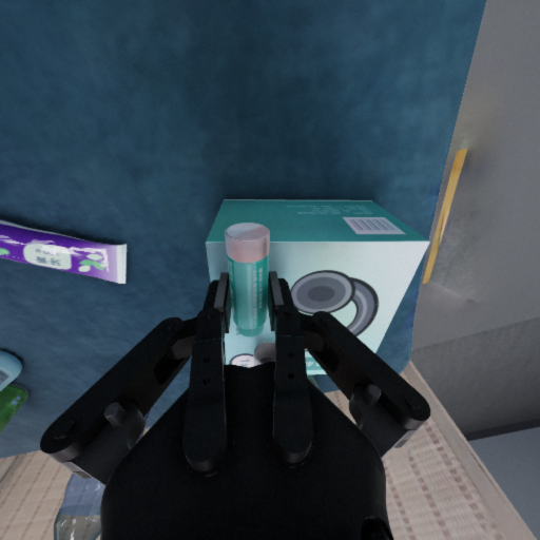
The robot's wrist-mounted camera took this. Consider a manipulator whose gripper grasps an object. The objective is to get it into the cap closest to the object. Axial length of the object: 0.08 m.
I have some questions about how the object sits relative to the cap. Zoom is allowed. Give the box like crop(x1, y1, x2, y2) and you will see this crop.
crop(140, 250, 350, 460)
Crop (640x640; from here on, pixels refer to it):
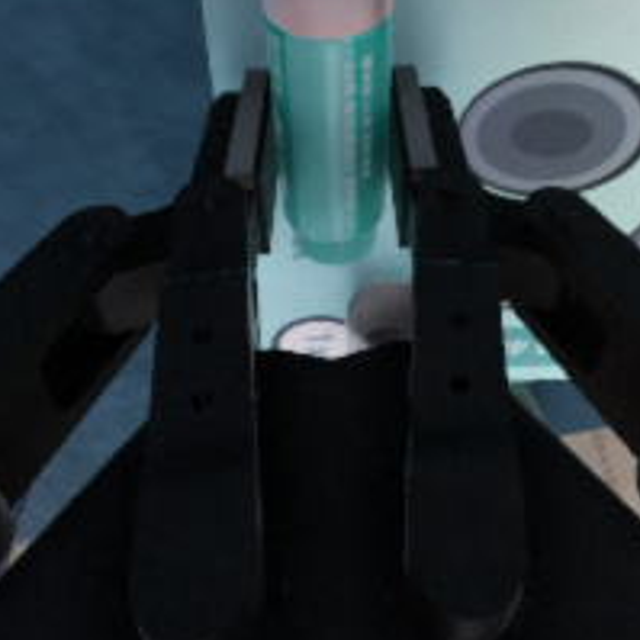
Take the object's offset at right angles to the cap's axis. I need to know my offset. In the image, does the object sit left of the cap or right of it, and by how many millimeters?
Left of it, 15 mm
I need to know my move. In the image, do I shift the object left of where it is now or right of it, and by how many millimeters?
Right of it, 15 mm
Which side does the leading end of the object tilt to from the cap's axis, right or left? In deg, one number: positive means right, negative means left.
0
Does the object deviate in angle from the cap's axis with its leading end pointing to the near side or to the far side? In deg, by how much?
far side, 1 deg
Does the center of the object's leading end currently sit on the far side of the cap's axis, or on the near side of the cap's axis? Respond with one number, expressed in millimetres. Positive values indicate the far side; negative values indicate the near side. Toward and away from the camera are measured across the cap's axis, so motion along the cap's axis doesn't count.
-3
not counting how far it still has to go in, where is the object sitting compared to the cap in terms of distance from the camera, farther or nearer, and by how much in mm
nearer, 3 mm
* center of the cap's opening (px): (390, 313)
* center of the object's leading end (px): (336, 232)
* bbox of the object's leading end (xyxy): [294, 201, 377, 265]
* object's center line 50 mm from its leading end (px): (330, 70)
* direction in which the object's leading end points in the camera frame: [-0.03, 0.83, 0.56]
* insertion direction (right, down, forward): [-0.03, 0.84, 0.54]
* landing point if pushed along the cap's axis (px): (338, 322)
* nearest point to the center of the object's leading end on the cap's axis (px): (394, 224)
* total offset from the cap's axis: 15 mm
